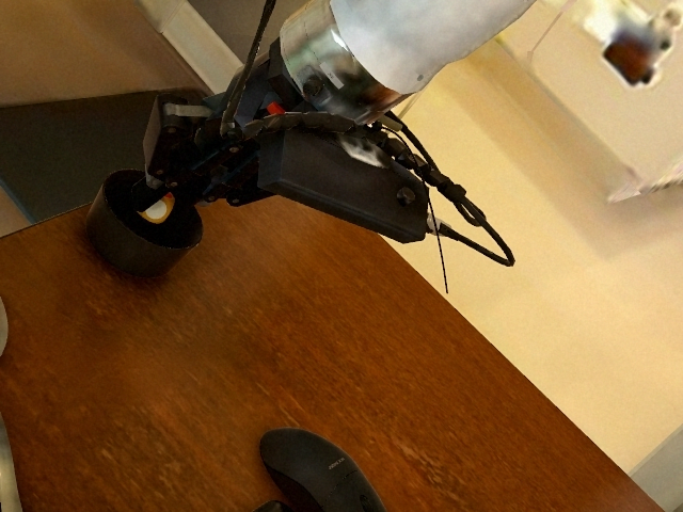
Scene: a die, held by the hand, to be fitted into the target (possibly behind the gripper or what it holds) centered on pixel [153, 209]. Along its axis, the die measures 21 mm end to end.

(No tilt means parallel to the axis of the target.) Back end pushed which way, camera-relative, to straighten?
Toward the camera.
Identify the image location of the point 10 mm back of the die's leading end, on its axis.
(154, 204)
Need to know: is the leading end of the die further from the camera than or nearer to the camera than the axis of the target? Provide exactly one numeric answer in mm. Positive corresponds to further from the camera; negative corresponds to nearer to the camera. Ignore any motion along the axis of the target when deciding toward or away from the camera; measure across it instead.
-15.0
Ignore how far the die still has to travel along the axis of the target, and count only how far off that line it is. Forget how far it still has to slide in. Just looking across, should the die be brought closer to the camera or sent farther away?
farther away
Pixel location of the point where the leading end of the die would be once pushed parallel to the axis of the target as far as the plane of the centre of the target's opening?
(145, 217)
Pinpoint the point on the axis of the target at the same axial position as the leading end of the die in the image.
(154, 207)
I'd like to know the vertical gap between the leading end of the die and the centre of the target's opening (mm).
2.4 mm
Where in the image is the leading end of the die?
(147, 215)
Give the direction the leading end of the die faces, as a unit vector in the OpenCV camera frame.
[-0.56, 0.78, 0.27]
